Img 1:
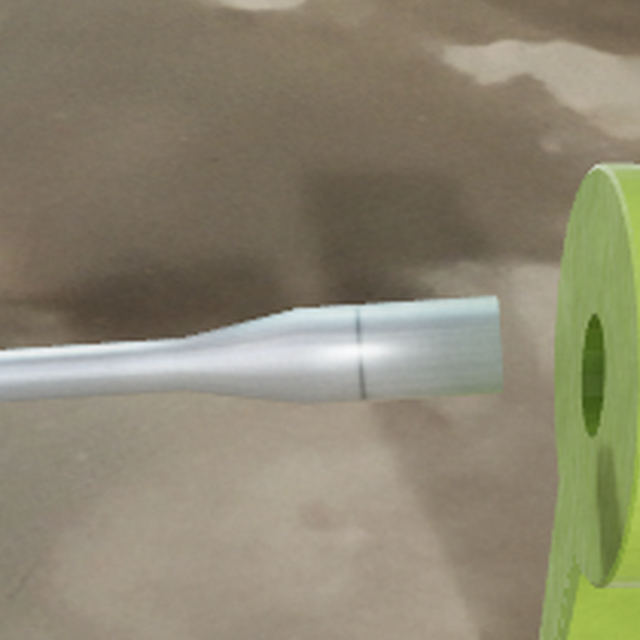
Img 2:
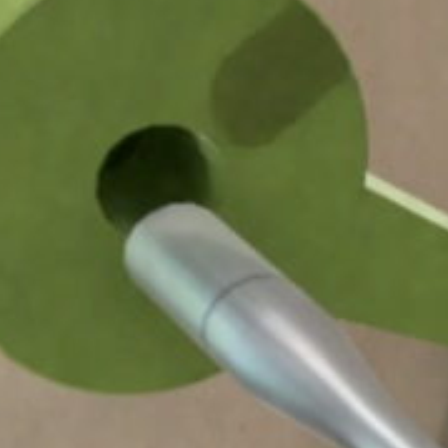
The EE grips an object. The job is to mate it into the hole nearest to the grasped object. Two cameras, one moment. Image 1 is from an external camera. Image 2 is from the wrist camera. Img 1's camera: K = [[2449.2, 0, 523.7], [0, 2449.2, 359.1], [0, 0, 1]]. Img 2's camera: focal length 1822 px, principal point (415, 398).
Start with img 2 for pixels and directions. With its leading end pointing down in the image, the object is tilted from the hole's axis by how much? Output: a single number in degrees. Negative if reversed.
-8
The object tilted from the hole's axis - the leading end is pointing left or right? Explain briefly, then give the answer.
Leading end at (174, 248)
50 mm back along its center line: (393, 443)
If it were straight, that would be at (351, 403)
The difference has a component of 46.2 px right
At about 8.22 px/mm, that's 46.2 / 8.22 = 5.6 mm
Its rear end leans asin(5.6 / 50) = 6° that way, so its leading end points left
Answer: Left
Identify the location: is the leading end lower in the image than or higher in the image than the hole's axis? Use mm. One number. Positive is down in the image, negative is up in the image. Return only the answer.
3.6
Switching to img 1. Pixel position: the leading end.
(501, 344)
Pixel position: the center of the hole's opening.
(593, 375)
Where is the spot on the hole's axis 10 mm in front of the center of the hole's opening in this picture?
(527, 375)
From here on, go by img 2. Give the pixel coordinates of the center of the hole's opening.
(163, 184)
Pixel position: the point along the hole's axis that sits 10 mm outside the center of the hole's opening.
(191, 208)
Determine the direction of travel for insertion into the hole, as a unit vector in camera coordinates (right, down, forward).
[-0.49, -0.41, 0.77]
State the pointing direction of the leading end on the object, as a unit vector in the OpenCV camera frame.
[-0.58, -0.50, 0.65]
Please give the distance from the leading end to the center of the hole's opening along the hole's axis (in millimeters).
13.6 mm
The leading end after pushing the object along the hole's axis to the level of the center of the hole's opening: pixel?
(135, 214)
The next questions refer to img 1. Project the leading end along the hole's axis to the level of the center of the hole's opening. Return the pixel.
(589, 344)
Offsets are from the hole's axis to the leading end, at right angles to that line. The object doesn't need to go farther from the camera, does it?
No, it doesn't.
